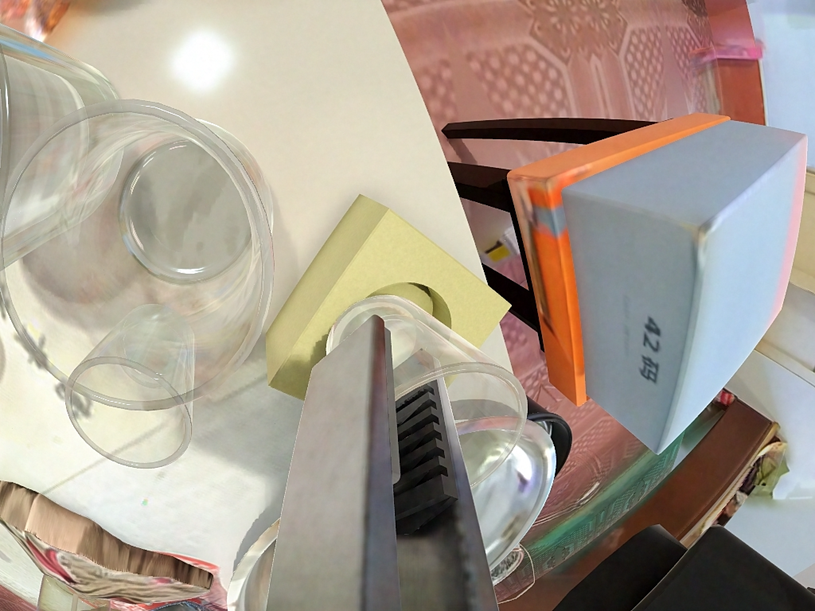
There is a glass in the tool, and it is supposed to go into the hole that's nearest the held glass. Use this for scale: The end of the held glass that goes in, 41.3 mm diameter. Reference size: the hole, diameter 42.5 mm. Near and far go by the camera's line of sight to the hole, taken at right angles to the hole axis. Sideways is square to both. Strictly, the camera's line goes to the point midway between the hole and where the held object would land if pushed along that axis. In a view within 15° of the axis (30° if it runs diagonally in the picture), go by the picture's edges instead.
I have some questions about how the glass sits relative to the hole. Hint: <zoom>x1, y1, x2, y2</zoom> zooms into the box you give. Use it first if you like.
<zoom>200, 210, 510, 520</zoom>
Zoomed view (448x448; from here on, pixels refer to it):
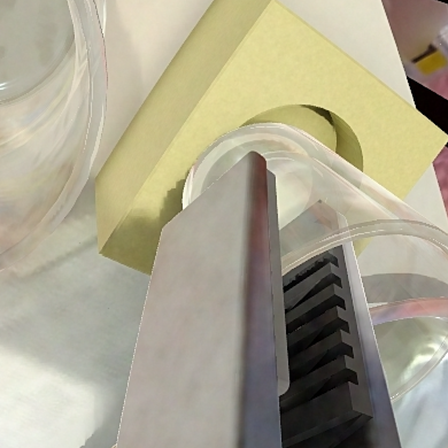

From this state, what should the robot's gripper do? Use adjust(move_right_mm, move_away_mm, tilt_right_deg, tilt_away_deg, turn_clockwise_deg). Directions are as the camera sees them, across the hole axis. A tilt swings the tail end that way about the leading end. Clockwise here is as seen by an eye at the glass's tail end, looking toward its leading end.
adjust(7.6, 5.0, 0, 0, 0)
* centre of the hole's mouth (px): (288, 182)
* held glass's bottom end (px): (258, 192)
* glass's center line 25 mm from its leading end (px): (292, 249)
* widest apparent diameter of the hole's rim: 165 px
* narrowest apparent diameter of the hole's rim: 137 px
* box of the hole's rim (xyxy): [206, 104, 363, 251]
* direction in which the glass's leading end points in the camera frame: [-0.35, -0.39, 0.85]
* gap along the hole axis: 3.5 mm
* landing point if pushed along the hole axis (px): (254, 185)
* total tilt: 0°
